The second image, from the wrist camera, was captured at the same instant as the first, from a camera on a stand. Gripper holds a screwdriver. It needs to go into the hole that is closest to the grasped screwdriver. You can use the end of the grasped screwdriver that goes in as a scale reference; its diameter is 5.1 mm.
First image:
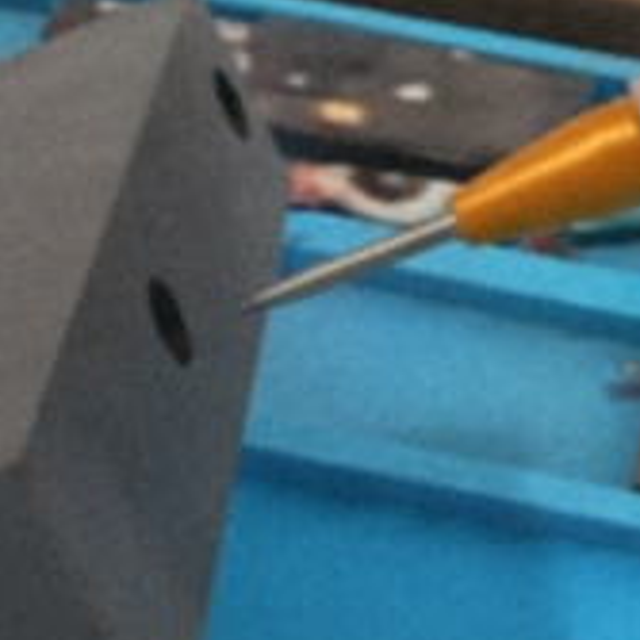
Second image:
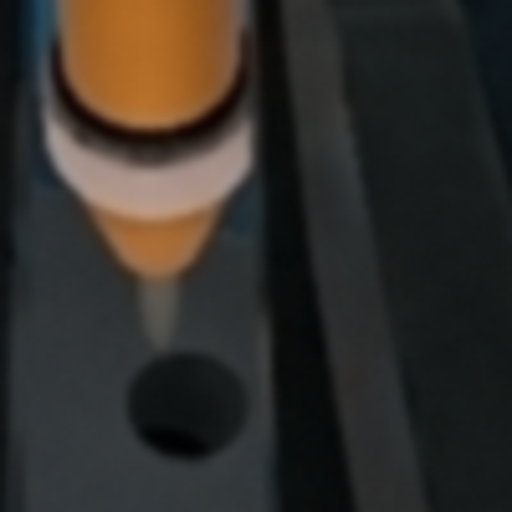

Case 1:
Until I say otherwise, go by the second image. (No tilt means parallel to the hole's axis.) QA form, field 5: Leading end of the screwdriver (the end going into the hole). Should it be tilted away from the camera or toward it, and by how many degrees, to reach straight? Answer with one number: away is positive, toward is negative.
2°
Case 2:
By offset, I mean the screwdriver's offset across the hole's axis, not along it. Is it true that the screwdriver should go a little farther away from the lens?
No
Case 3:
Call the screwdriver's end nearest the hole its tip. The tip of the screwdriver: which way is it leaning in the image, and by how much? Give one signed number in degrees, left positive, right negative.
-5°
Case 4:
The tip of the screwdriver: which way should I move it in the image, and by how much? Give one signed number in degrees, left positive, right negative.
5°
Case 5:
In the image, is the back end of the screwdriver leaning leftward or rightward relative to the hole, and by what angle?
Leftward, 5°
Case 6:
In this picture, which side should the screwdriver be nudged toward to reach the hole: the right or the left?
It should be nudged toward the right.
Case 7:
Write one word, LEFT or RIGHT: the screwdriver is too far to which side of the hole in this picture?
LEFT
